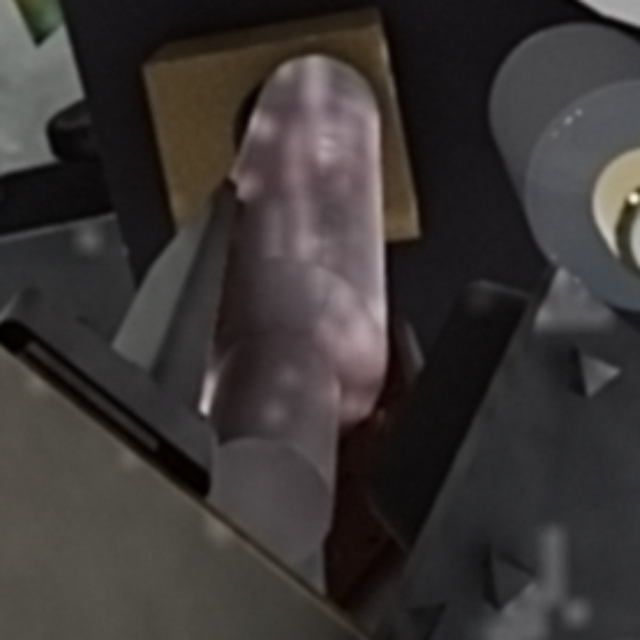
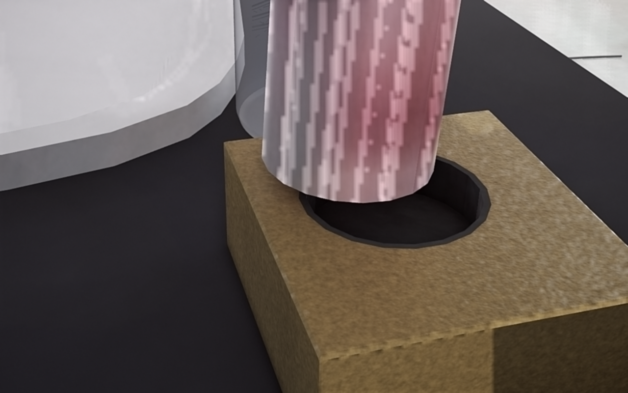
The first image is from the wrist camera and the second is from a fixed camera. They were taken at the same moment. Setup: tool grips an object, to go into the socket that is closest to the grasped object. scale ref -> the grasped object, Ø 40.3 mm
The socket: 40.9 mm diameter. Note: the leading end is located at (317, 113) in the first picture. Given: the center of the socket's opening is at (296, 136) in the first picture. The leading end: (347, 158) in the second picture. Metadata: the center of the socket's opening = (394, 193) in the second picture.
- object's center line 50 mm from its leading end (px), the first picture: (305, 188)
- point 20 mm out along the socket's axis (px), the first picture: (289, 160)
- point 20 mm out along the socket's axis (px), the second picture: (400, 116)
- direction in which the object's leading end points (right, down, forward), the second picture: [-0.08, 0.86, 0.51]
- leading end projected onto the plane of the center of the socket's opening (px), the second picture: (346, 177)
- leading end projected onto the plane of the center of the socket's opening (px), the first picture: (318, 108)
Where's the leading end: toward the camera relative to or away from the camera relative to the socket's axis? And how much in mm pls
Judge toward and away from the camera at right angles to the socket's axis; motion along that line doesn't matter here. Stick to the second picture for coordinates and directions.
away, 6 mm
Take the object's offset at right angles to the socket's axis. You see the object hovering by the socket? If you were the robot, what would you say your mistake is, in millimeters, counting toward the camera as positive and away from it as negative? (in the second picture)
-6 mm
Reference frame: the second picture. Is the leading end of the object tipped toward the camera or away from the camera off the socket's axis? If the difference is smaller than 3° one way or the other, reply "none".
none
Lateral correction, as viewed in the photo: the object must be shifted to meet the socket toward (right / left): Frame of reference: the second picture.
Right
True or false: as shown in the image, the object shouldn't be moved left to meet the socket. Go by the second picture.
True
